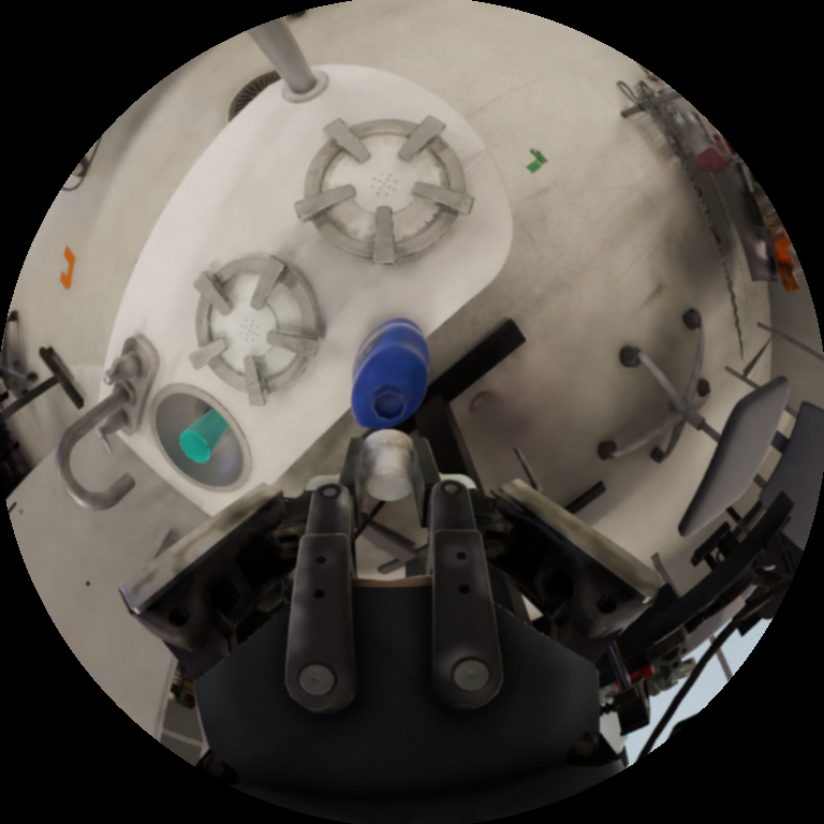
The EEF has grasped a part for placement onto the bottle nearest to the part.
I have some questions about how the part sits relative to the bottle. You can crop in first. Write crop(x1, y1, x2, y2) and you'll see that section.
crop(320, 360, 500, 540)
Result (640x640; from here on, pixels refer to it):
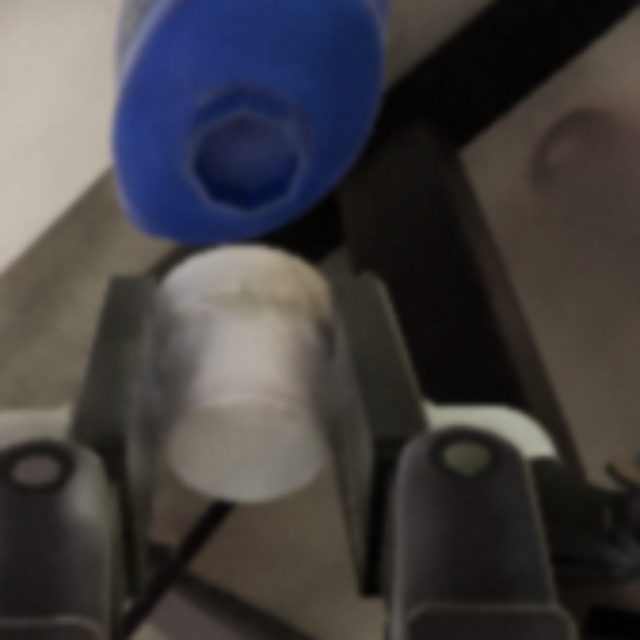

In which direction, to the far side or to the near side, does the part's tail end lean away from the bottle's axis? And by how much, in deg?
far side, 7°

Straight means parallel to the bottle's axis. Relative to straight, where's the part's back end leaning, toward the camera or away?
It's leaning away from the camera.

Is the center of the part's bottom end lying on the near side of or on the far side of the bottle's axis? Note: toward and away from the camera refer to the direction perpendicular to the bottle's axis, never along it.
far side

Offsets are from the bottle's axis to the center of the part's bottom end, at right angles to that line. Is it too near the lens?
No
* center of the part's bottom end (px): (244, 317)
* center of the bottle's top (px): (245, 164)
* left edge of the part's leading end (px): (150, 316)
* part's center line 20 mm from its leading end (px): (246, 433)
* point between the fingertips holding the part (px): (243, 345)
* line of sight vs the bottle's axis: 27°
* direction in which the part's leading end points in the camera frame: [-0.07, -0.58, 0.81]
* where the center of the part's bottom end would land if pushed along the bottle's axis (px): (246, 197)
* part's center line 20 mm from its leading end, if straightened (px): (243, 419)
